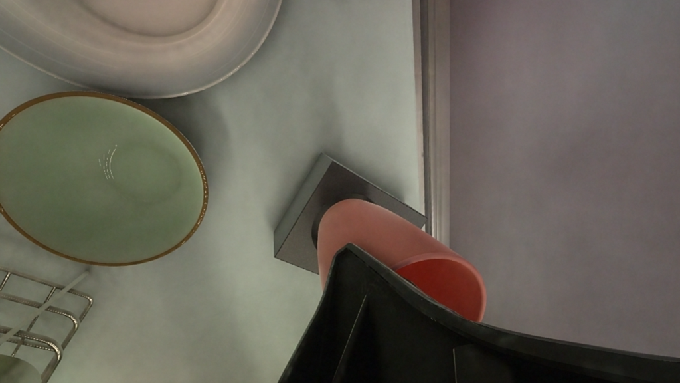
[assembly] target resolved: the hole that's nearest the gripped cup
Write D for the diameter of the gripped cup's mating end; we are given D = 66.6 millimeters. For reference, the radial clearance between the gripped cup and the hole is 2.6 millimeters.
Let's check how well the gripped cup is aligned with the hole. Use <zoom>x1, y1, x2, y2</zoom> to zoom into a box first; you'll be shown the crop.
<zoom>240, 140, 400, 300</zoom>
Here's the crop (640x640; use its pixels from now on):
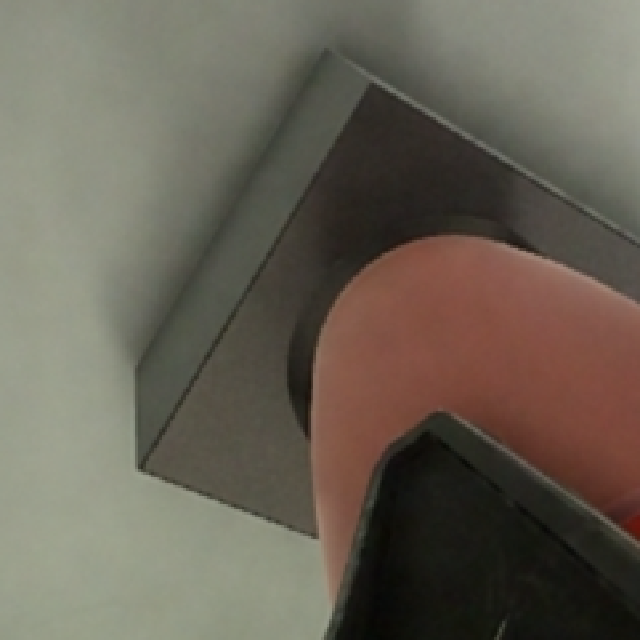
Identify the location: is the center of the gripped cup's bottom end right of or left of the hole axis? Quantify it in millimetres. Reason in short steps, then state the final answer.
Leading end at [437, 350], hole at [434, 357]
Gap along the axis ≈ 20.8 mm
Pushed straight in, it lands at [411, 312]
Its miss has a component of 24.3 px left
Scale that way ≈ 4.06 px/mm
Offset = 24.3 / 4.06 = 6.0 mm
=> 6.0 mm left
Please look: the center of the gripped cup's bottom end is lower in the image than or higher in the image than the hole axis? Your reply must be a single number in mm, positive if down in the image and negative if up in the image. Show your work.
Leading end at [437, 350], hole at [434, 357]
Gap along the axis ≈ 20.8 mm
Pushed straight in, it lands at [411, 312]
Its miss has a component of 47.7 px up in the image
Scale that way ≈ 3.86 px/mm
Offset = 47.7 / 3.86 = 12.4 mm
=> -12.4
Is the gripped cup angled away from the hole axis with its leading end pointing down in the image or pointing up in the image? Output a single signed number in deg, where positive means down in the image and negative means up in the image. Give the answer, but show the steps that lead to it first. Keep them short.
Leading end at [437, 350]
30 mm back along its center line: [485, 421]
If it were straight, that would be at [485, 419]
The difference has a component of 2.0 px down in the image
At about 4.76 px/mm, that's 2.0 / 4.76 = 0.4 mm
Its rear end leans asin(0.4 / 30) = 1° that way, so its leading end points up in the image
=> -1
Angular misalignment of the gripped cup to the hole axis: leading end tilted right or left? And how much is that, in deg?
0°
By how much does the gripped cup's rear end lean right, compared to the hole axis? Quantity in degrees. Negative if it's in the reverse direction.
0
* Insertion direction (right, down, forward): [-0.26, -0.29, 0.92]
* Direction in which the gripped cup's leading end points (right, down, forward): [-0.26, -0.30, 0.92]
